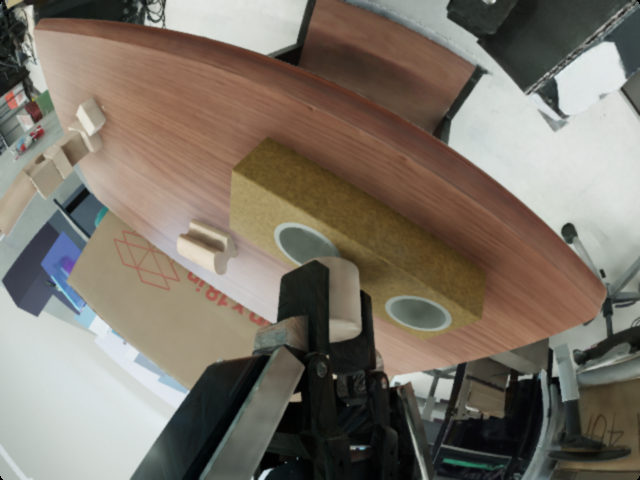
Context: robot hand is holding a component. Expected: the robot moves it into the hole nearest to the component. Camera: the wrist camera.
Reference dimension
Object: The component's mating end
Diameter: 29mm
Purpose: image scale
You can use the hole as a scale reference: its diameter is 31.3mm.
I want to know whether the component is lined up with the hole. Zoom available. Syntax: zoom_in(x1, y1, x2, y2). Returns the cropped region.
zoom_in(240, 120, 450, 330)
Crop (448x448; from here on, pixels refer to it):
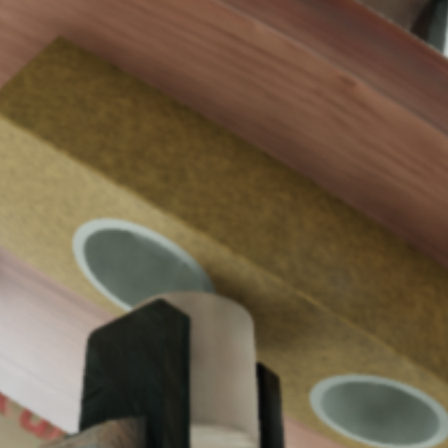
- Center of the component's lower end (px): x=188, y=327
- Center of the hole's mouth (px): x=142, y=277
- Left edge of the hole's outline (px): x=84, y=244
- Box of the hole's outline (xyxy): [83, 228, 205, 320]
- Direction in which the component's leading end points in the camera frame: [0.02, -0.78, 0.63]
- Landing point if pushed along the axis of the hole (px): x=199, y=304
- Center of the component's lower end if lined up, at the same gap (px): x=129, y=299
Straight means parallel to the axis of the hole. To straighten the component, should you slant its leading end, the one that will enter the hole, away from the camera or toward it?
toward
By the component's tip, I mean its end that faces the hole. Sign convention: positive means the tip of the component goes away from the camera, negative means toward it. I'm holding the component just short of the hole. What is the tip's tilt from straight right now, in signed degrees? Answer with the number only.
8.1
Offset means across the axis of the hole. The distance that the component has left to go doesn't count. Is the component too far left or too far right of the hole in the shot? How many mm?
Right, 14.4 mm
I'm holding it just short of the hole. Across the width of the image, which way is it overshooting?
To the right.
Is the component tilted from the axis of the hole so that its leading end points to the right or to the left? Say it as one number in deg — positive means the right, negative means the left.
-22.6
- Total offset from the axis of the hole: 14.6 mm
